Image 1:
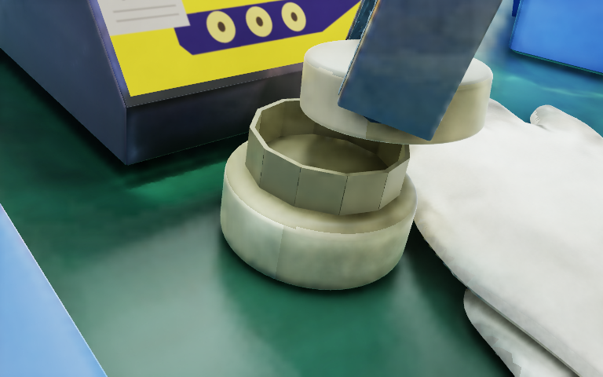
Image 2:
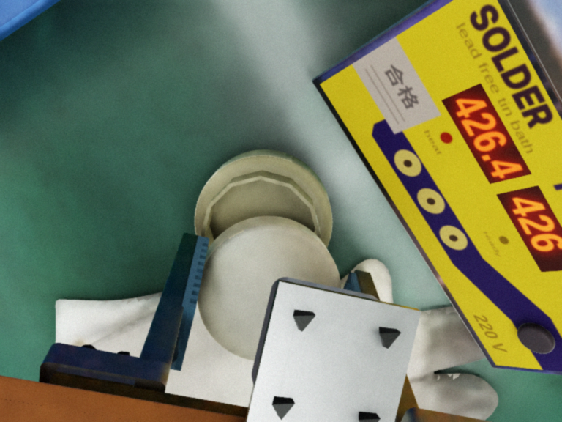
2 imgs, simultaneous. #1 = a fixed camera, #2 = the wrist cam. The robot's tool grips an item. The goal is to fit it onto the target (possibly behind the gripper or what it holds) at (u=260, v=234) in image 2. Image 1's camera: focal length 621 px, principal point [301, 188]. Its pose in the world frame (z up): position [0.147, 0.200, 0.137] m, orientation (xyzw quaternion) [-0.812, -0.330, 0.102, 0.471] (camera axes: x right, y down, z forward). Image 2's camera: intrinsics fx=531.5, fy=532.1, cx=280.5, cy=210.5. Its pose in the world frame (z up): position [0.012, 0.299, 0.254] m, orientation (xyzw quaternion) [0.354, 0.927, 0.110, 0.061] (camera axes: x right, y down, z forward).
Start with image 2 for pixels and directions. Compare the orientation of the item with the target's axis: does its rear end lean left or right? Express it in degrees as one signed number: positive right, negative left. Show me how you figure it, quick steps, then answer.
Leading end at [267, 282]
10 mm back along its center line: [269, 290]
If it were straight, that would be at [265, 292]
The difference has a component of 3.4 px right
At about 2.73 px/mm, that's 3.4 / 2.73 = 1.2 mm
Its rear end leans asin(1.2 / 10) = 7° that way, so its leading end points left
Answer: +7
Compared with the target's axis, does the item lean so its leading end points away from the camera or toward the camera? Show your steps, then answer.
Leading end at [267, 282]
10 mm back along its center line: [269, 290]
If it were straight, that would be at [265, 292]
The difference has a component of 2.1 px toward the camera
At about 2.55 px/mm, that's 2.1 / 2.55 = 0.8 mm
Its rear end leans asin(0.8 / 10) = 5° that way, so its leading end points away from the camera
Answer: away
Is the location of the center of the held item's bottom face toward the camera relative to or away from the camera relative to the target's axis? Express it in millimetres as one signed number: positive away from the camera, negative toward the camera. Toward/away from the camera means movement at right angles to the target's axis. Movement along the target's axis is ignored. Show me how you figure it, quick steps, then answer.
Image 2: leading end at [267, 282], target at [260, 234]
Image 1: leading end at [390, 112], target at [331, 132]
Let g be the gap along the axis, d the offset away from image 2's camera, and s the offset to the right in image 2
s ≈ 6.0 mm
In image 2 it looks 16.9 mm out along the axis: 0.3 g + 0.95 d - 0.05 s = 16.9
In image 1 it looks 8.7 mm out along the axis: 0.89 g + 0.04 d + 0.45 s = 8.7
Solving: g = 6.0 mm, d = 16.2 mm
Answer: +16.2
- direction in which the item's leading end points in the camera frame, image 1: [-0.07, 0.90, 0.43]
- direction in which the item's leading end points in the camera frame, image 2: [-0.10, -0.19, 0.98]
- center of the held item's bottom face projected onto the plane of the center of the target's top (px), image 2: [267, 276]
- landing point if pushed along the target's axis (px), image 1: [385, 131]
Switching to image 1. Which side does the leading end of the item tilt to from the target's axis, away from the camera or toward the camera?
toward
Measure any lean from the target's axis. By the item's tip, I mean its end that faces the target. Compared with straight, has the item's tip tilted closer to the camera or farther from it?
Closer to the camera.
